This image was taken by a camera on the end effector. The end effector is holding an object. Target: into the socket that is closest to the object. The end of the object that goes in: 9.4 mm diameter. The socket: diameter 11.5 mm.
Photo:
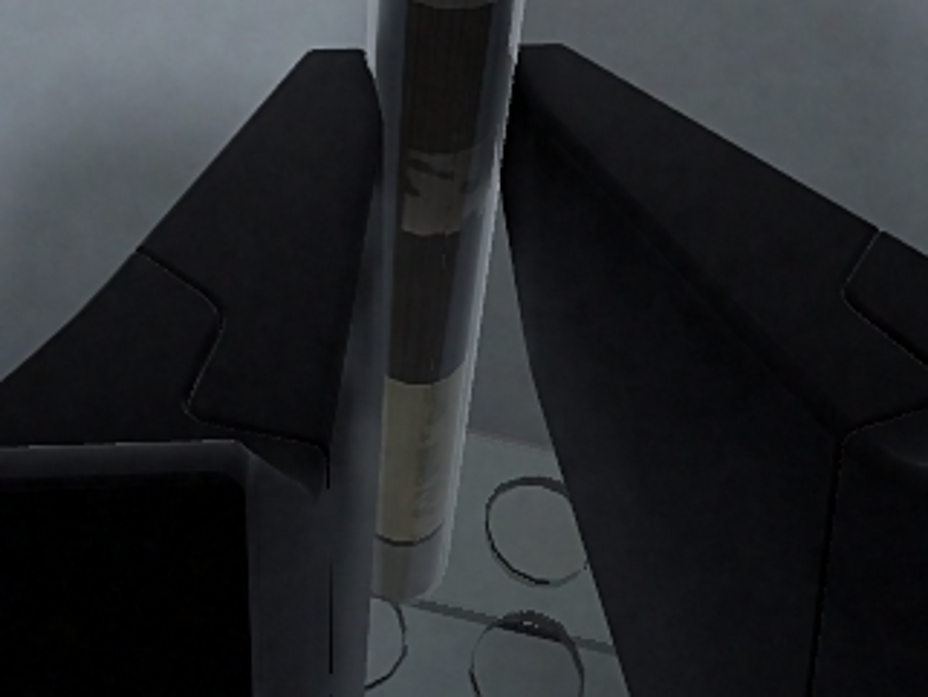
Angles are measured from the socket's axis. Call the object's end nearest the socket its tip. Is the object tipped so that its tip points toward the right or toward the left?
Its tip points toward the right.
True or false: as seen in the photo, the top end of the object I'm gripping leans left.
True
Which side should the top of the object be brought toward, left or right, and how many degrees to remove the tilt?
Right, 5°
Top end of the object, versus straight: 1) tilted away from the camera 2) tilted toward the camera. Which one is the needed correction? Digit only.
1
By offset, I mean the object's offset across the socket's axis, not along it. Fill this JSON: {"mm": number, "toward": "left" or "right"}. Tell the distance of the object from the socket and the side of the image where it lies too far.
{"mm": 2.7, "toward": "right"}
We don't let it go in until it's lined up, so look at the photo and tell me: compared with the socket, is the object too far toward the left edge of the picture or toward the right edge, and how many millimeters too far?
Toward the right edge, 2.7 mm
